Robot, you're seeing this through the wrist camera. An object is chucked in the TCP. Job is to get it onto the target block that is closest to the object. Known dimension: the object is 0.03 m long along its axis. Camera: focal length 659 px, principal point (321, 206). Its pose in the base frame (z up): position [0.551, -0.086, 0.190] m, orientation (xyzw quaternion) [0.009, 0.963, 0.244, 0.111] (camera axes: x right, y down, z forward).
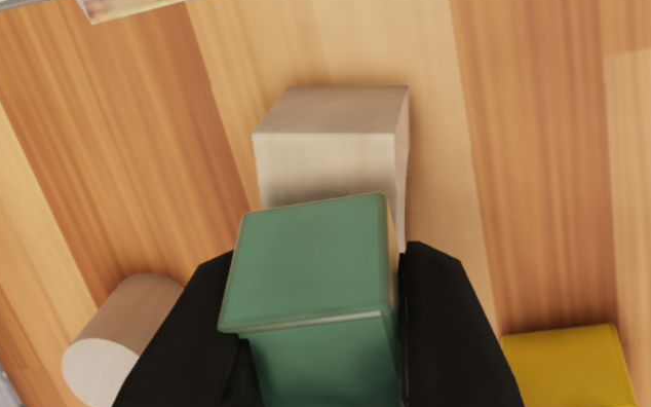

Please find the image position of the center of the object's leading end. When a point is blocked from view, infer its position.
(328, 253)
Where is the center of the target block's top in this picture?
(331, 264)
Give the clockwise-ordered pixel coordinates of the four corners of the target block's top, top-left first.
(249, 132), (394, 133), (402, 377), (282, 367)
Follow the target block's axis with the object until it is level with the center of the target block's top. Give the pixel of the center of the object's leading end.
(336, 232)
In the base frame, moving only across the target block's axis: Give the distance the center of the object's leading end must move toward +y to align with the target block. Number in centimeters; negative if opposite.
0.82
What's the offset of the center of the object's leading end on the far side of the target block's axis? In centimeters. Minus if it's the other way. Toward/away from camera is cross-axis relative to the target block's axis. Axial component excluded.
-0.83
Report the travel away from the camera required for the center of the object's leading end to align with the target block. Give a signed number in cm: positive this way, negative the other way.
0.83
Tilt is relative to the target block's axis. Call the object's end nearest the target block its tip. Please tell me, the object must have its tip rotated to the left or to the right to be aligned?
To the right.
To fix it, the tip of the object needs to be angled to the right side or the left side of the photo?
It needs to be angled to the right side.
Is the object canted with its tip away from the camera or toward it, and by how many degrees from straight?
Tip toward the camera, 7°
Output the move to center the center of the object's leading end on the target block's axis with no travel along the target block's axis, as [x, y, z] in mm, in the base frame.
[1.6, 8.2, 0.0]
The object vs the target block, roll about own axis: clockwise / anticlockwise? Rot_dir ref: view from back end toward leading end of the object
anticlockwise
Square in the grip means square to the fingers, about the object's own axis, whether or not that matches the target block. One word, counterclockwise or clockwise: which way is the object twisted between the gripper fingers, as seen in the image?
counterclockwise
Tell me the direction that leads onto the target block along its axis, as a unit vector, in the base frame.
[0.00, 0.00, -1.00]
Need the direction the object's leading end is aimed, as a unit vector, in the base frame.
[0.14, -0.18, -0.97]
